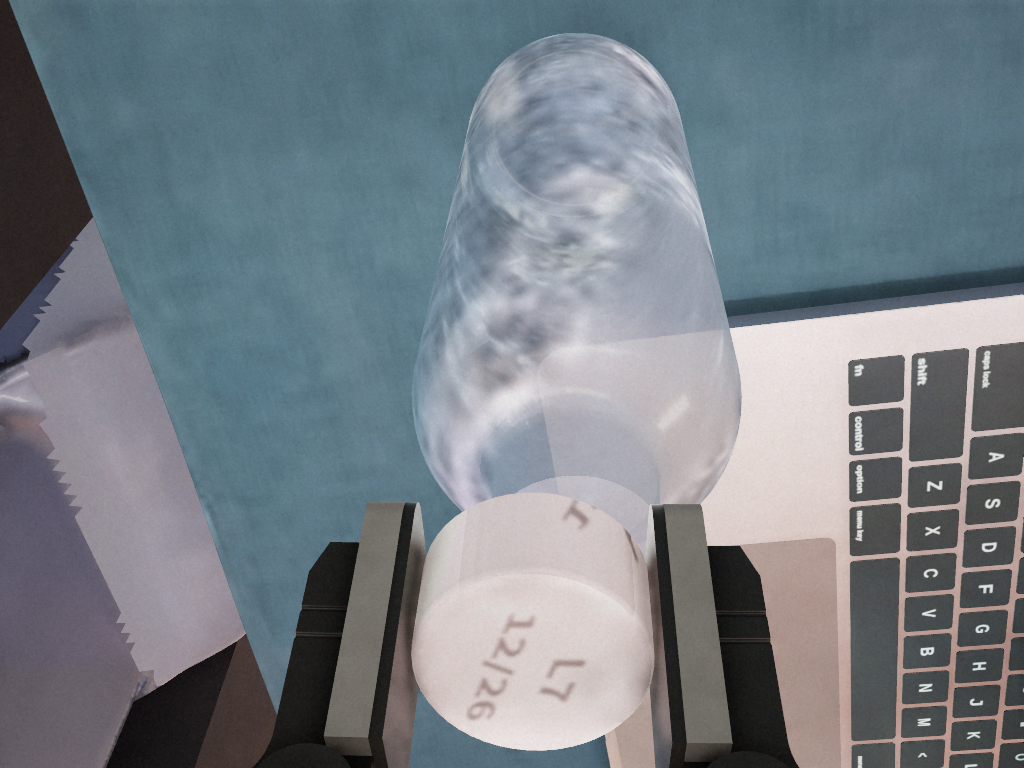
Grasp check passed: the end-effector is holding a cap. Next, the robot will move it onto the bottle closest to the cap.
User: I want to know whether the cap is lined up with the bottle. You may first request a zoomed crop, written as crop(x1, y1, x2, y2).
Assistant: crop(290, 278, 780, 768)
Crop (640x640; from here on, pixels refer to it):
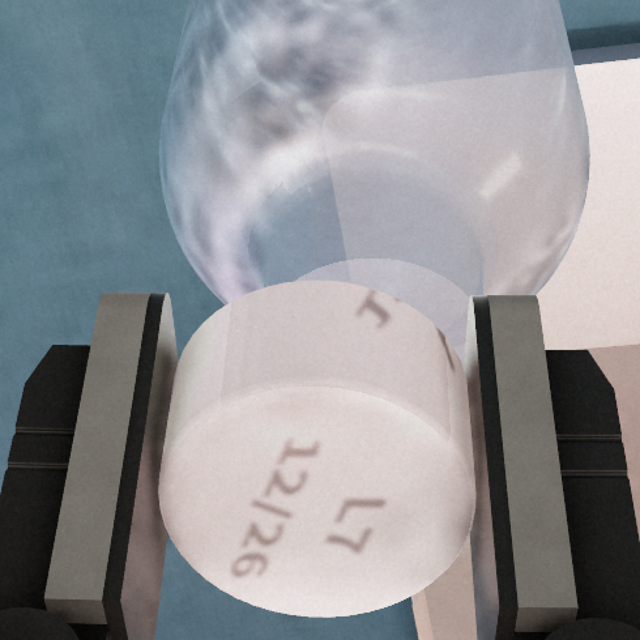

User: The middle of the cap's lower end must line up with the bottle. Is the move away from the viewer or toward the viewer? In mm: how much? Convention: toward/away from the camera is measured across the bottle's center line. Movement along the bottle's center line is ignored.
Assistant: Toward, 0.4 mm
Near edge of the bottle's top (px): (376, 256)
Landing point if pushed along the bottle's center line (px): (323, 348)
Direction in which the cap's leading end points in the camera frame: [0.05, -0.50, 0.86]

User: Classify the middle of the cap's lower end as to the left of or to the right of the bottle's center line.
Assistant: Left

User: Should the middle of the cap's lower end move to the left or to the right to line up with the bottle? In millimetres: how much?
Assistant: Right, 5.6 mm
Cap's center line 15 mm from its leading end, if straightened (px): (315, 504)
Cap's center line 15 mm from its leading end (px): (315, 496)
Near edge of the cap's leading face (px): (322, 278)
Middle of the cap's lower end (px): (320, 398)
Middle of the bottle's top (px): (372, 347)

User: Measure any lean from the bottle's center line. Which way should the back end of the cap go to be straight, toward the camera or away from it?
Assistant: Away from the camera, by 4°.

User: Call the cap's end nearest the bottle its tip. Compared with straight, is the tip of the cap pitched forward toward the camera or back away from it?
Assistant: The tip is pitched back away from the camera.
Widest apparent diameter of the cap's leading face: 294 px
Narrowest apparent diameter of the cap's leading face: 228 px
